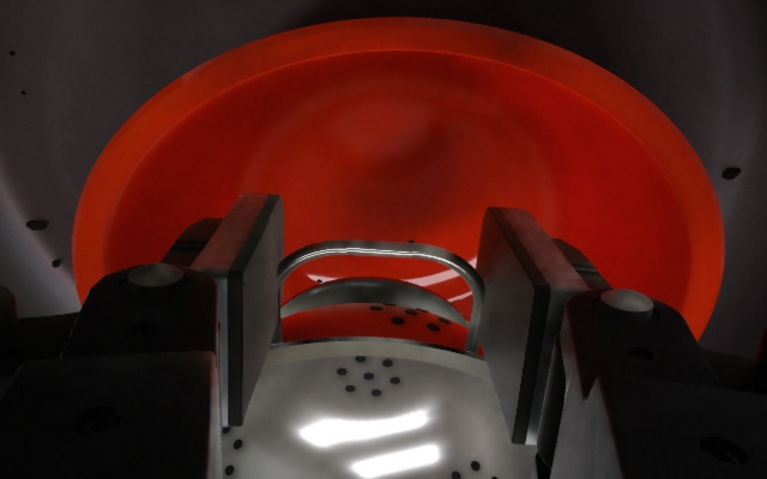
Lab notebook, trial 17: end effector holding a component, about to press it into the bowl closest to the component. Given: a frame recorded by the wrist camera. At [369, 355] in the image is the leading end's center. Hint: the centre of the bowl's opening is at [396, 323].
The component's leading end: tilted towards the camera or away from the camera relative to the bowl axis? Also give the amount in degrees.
2° away
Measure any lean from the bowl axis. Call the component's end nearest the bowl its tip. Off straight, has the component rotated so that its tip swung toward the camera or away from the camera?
Away from the camera
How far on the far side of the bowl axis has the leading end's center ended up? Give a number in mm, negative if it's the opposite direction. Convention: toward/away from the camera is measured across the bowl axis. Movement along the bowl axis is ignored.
8.6
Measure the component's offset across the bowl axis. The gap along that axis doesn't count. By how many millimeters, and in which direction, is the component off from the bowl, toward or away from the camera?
8.6 mm away from the camera
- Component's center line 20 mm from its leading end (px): [367, 419]
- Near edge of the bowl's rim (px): [406, 40]
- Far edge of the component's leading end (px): [369, 420]
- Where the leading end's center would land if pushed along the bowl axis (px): [369, 344]
